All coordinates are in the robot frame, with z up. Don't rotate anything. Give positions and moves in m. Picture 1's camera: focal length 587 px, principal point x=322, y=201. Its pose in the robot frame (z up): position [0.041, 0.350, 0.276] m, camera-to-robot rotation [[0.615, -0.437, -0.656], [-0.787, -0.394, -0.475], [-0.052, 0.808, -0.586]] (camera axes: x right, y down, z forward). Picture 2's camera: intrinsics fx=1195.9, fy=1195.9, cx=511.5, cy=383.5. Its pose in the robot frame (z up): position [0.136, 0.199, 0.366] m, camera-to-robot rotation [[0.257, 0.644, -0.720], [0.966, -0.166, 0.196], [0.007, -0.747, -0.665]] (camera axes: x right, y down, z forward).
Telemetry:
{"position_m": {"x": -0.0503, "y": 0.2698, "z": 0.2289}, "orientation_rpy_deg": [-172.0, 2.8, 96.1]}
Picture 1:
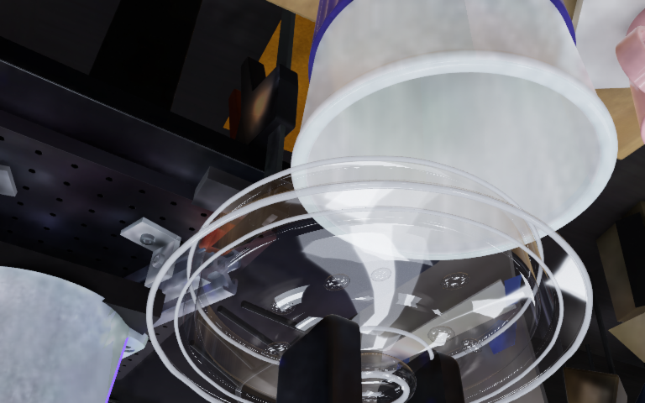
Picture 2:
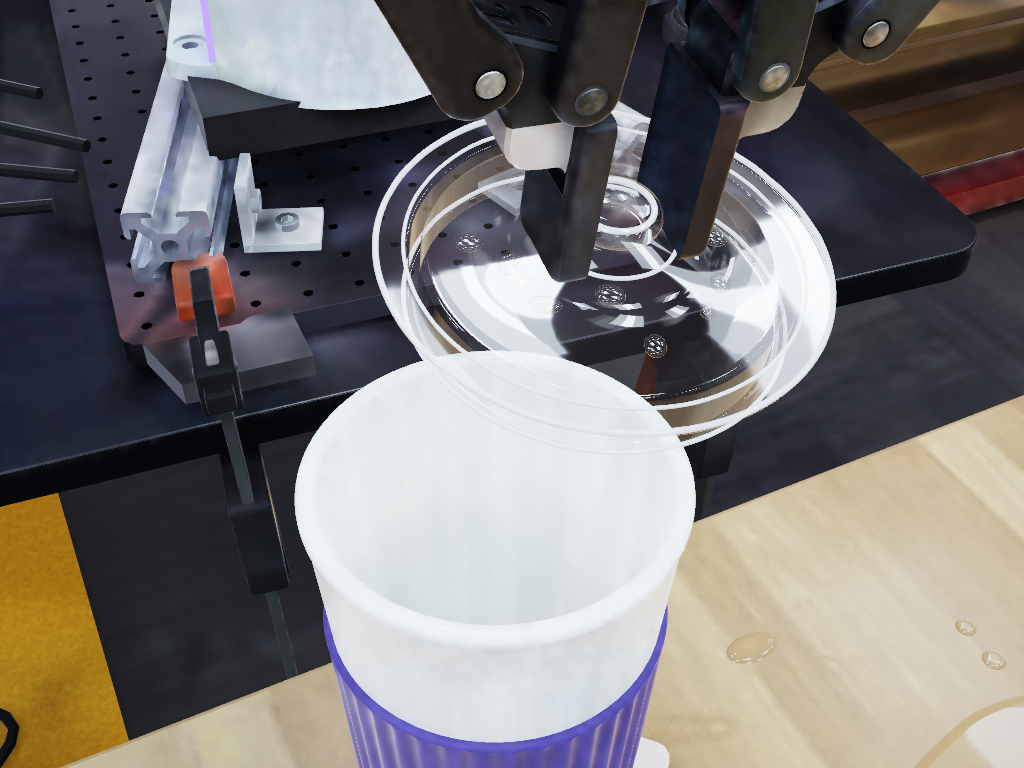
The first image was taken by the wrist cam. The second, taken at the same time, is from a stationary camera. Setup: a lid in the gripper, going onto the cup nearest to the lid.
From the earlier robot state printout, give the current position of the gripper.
{"x": -0.0503, "y": 0.2698, "z": 0.2289}
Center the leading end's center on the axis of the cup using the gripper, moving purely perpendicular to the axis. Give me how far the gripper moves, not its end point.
{"x": 0.0083, "y": -0.0240, "z": 0.0000}
